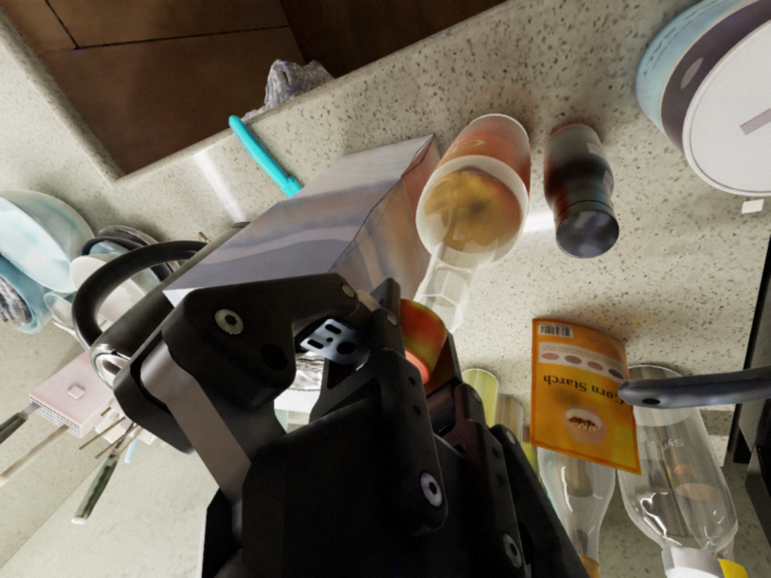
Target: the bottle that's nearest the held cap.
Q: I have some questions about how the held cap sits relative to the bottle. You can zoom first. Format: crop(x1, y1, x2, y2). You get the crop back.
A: crop(340, 230, 490, 380)
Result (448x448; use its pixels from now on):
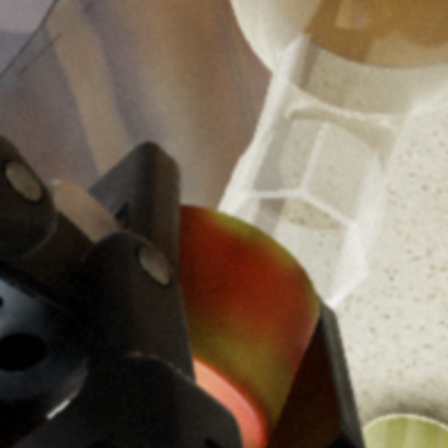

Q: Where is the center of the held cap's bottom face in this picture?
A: (221,275)

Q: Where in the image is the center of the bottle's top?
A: (288,250)

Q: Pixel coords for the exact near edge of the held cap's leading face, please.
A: (239,214)

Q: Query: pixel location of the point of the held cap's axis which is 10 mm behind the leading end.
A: (194,327)

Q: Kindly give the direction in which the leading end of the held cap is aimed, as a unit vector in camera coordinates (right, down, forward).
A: [0.43, -0.69, 0.58]

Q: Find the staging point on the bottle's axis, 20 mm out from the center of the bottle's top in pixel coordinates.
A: (257,341)

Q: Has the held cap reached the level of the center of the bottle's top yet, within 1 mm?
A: no

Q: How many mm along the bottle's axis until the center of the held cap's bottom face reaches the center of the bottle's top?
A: 13.2 mm

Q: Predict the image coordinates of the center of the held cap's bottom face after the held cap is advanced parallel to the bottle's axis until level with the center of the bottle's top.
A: (243,219)

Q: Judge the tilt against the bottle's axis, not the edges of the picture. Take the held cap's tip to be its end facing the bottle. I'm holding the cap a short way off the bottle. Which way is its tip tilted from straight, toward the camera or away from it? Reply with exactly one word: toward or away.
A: toward

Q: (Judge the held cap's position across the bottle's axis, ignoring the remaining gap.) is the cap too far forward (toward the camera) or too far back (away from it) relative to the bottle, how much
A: too far forward, 3.1 mm

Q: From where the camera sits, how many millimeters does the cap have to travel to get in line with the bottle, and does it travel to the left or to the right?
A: 8.1 mm, to the right

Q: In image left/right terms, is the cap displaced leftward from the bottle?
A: Yes

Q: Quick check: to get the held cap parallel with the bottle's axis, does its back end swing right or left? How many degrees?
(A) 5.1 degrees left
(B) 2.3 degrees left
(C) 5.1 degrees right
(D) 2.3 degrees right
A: C

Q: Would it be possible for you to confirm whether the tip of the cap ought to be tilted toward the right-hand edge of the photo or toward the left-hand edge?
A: It ought to be tilted toward the left-hand edge.
